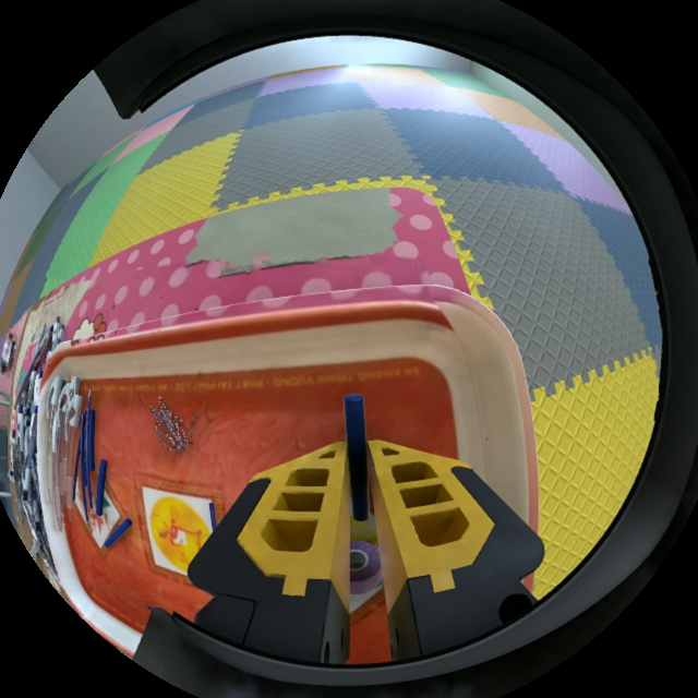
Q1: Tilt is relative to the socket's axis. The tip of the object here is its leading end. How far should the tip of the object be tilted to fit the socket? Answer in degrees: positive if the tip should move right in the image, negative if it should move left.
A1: +1.7°
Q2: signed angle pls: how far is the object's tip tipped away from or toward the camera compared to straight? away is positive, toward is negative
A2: -2.7°
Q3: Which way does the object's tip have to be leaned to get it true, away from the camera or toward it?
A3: Away
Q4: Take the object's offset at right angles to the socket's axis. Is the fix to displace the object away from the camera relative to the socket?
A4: No
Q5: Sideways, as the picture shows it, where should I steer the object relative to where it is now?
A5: Further left
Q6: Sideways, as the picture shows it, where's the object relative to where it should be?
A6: Too far right
